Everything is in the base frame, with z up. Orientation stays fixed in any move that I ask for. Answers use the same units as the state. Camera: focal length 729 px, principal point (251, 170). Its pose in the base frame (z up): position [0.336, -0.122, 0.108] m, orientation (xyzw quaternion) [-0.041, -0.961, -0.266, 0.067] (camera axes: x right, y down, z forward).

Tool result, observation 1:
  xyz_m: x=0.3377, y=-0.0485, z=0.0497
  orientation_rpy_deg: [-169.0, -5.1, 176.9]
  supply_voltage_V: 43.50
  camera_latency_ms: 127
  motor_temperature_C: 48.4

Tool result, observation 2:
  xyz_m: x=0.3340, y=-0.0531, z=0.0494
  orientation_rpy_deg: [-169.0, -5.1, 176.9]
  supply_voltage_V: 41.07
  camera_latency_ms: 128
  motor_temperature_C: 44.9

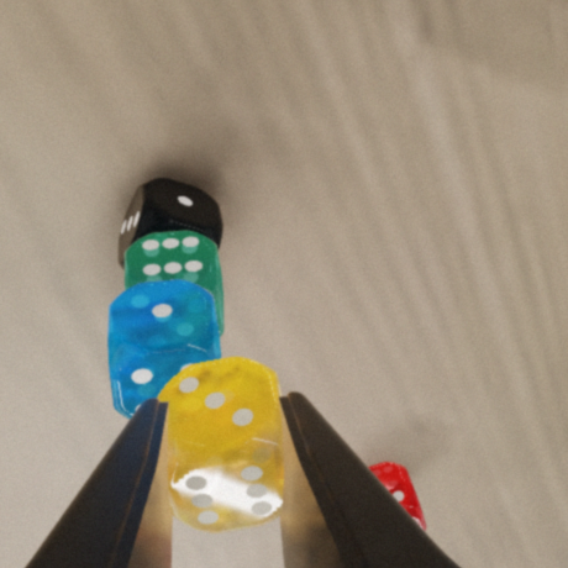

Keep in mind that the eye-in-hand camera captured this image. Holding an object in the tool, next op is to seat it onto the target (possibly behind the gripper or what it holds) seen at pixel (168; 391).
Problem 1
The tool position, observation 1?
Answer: x=0.3377, y=-0.0485, z=0.0497
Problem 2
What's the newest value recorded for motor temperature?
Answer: 44.9 C
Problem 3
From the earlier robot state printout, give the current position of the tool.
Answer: x=0.3340, y=-0.0531, z=0.0494
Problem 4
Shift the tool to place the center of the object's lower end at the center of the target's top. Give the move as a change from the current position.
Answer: x=0.0070, y=0.0001, z=-0.0022
